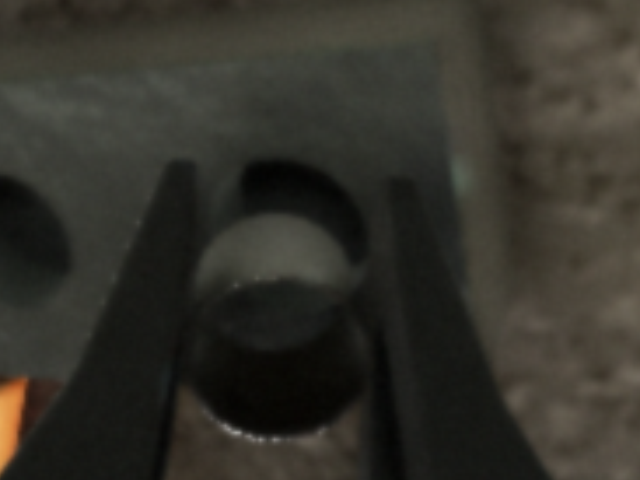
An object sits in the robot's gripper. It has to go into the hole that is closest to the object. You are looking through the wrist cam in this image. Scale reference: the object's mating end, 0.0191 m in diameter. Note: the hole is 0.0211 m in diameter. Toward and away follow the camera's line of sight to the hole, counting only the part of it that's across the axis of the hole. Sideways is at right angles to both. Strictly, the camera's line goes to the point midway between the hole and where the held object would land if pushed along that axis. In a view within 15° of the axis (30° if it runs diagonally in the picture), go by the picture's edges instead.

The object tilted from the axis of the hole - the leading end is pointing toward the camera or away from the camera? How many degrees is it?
Away, 15 degrees
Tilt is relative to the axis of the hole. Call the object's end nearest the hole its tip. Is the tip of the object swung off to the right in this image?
No.
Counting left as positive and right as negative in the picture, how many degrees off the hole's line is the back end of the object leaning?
-15°
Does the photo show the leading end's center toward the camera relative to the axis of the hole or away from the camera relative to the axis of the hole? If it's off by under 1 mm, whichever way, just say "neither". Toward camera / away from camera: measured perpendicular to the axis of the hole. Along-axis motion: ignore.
Away
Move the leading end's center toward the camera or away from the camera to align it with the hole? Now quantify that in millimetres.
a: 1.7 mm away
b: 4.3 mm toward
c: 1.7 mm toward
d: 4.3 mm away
b
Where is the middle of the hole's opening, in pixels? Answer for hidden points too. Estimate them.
(286, 238)
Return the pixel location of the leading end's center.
(273, 285)
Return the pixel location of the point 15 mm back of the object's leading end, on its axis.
(277, 339)
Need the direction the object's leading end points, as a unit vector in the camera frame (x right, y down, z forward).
[0.04, -0.17, 0.98]
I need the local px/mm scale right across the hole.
8.0
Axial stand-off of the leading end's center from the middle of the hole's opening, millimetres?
3.8 mm
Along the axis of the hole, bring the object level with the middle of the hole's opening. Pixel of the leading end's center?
(283, 271)
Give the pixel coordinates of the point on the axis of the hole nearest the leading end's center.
(276, 251)
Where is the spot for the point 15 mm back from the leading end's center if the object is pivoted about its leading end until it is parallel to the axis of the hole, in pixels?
(229, 345)
